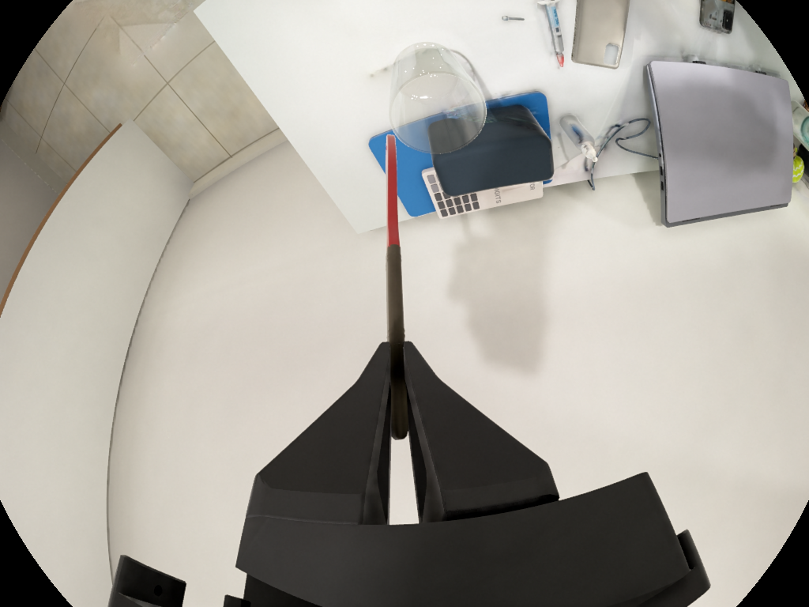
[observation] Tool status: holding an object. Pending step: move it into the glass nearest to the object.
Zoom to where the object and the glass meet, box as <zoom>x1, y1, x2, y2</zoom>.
<zoom>160, 0, 530, 370</zoom>
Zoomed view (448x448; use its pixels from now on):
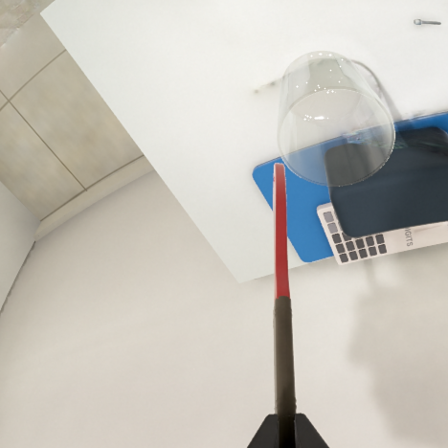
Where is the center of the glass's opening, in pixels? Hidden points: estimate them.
[336, 139]
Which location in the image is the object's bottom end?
[278, 165]
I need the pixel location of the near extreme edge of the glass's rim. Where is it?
[332, 89]
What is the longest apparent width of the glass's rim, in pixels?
112
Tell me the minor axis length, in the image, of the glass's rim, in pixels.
95
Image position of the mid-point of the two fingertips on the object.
[286, 428]
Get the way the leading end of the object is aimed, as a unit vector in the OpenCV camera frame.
[-0.04, -0.89, 0.45]
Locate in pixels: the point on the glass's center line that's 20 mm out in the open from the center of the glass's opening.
[340, 152]
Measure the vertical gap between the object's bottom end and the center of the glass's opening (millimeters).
65
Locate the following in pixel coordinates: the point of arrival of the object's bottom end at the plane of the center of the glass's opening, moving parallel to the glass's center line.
[279, 119]
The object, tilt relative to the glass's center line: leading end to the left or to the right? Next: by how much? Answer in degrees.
1 degree left
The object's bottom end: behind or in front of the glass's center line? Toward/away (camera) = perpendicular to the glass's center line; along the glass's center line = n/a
in front
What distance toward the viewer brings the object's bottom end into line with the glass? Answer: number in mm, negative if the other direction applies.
-21
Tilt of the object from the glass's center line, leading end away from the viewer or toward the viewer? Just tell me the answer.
toward
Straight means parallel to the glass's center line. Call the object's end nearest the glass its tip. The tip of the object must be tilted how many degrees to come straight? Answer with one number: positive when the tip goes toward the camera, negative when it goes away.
-2°
